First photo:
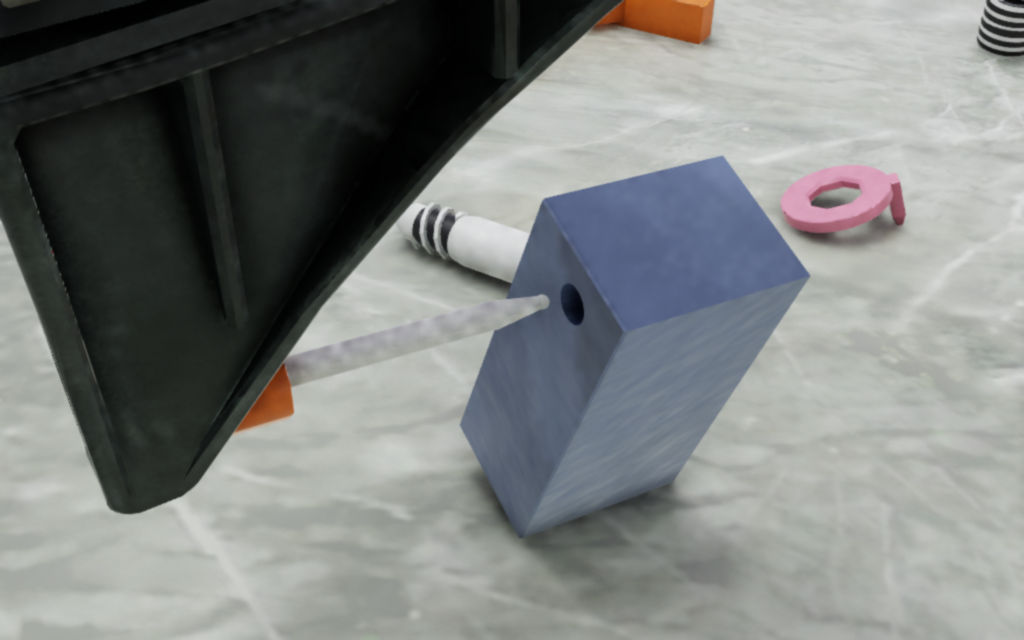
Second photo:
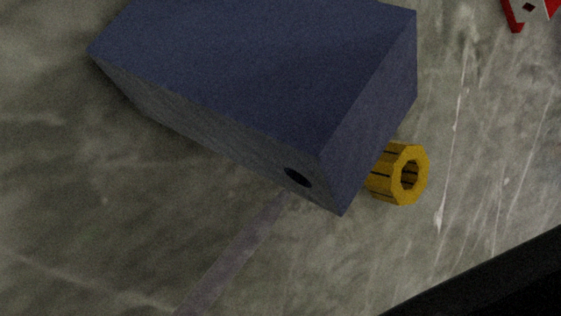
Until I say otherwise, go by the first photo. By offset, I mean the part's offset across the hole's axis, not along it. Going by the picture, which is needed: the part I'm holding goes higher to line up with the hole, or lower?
lower
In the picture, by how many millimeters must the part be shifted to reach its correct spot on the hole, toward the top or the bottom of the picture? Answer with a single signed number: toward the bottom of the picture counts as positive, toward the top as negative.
+2 mm
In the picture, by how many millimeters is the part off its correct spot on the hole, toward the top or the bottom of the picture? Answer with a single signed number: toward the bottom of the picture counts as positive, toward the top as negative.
-2 mm
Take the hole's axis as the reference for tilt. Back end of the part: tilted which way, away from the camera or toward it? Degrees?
Away from the camera, 5°
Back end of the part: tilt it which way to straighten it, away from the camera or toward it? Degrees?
Toward the camera, 5°
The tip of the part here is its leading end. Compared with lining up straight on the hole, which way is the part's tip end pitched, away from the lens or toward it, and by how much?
Toward the lens, 5°
